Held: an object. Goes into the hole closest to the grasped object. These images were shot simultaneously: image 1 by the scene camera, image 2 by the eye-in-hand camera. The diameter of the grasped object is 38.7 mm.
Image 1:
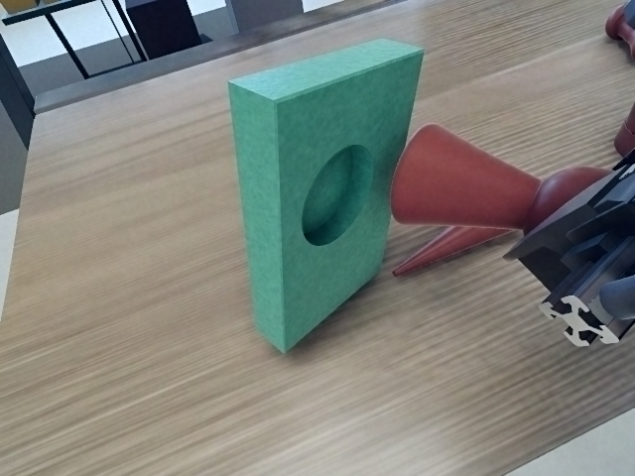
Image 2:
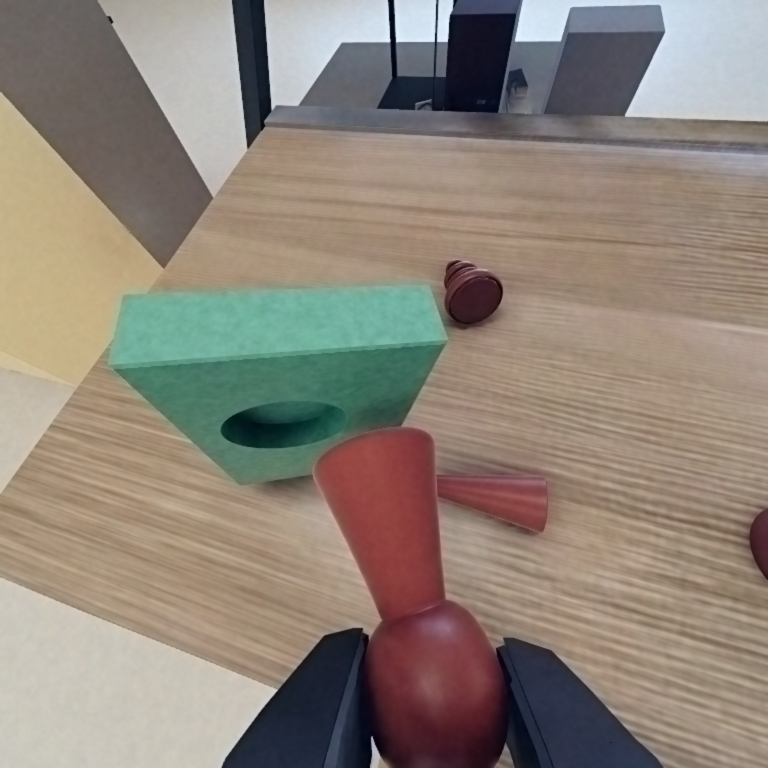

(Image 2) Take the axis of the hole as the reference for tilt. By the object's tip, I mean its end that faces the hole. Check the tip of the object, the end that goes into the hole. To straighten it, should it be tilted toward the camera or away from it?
Toward the camera
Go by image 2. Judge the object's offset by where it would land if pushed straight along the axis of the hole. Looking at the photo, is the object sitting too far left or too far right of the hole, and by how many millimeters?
Too far right, 26.0 mm
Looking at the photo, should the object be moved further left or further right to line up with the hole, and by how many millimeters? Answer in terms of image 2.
Further left, 26.0 mm
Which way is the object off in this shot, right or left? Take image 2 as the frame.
It's off to the right.
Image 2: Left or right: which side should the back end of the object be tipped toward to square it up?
Left
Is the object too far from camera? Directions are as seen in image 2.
No
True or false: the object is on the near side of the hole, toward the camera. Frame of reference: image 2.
True
